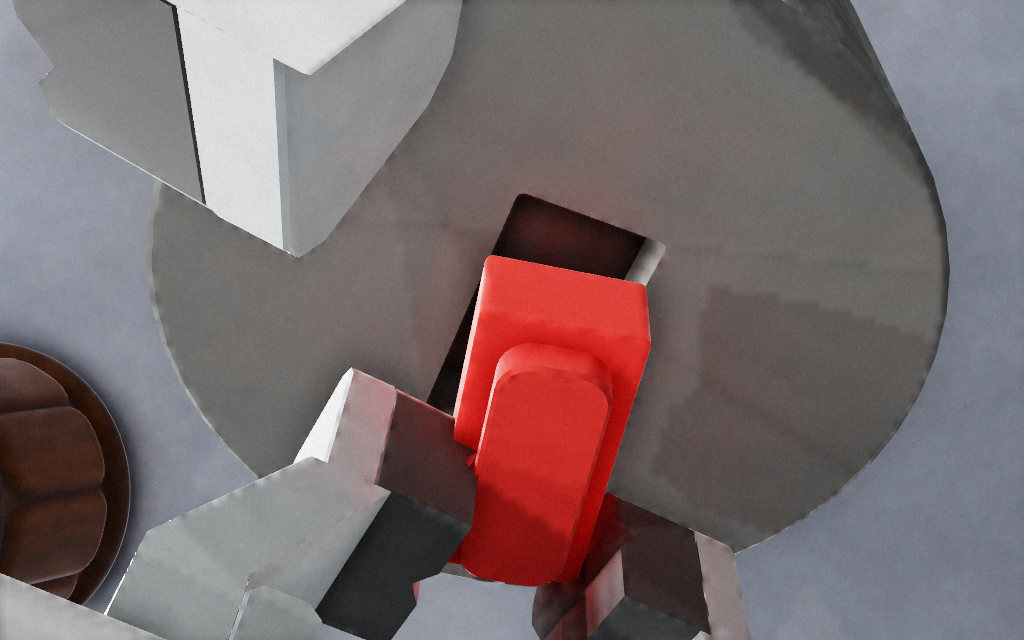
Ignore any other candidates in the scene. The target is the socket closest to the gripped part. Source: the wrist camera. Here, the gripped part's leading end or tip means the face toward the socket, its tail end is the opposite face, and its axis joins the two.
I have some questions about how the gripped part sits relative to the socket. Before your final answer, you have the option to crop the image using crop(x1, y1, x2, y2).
crop(300, 60, 880, 640)
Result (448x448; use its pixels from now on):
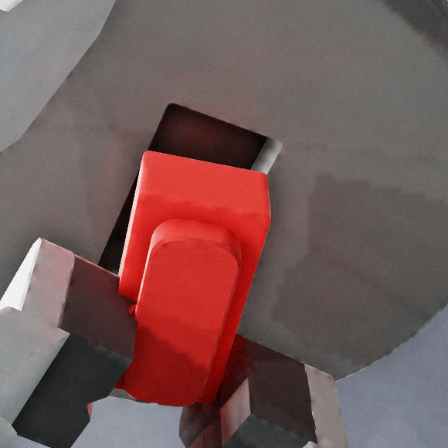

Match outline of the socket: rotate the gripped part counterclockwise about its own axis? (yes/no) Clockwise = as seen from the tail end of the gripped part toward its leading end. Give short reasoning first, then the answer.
Across its leading end, its midline runs from [123, 249] to [239, 271]
Matched to the socket, that would run from [125, 241] to [236, 278]
So it's rolled about 10° counterclockwise
So: No

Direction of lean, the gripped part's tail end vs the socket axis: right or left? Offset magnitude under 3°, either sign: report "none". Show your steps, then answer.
Leading end at [181, 260]
10 mm back along its center line: [179, 307]
If it were straight, that would be at [177, 312]
The difference has a component of 1.4 px right
At about 7.95 px/mm, that's 1.4 / 7.95 = 0.2 mm
Its tail end leans asin(0.2 / 10) = 1° that way, so its leading end points left
So: none

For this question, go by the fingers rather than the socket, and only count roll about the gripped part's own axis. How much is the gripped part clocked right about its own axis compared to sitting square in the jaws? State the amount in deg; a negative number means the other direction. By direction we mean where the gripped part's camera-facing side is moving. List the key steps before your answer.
Across its leading end, its midline runs from [123, 249] to [239, 271]
Square in the fingers, that would run from [129, 235] to [232, 284]
So it's rolled about 18° left
So: -18

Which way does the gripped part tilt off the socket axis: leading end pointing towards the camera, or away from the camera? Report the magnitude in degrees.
Away, 5°

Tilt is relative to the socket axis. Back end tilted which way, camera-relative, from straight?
Toward the camera.

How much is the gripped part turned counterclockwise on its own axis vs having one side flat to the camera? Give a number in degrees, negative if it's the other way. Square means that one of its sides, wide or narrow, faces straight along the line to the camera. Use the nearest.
-9

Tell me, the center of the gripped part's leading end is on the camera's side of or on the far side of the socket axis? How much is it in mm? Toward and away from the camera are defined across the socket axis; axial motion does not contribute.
Far side, 0.6 mm

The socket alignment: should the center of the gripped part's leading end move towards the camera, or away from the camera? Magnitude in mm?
Towards, 0.6 mm
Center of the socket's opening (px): [183, 210]
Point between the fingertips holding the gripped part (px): [162, 335]
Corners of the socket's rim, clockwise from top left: [169, 101], [284, 143], [196, 302], [95, 269]
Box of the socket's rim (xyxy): [95, 101, 284, 302]
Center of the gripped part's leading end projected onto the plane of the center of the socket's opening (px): [185, 213]
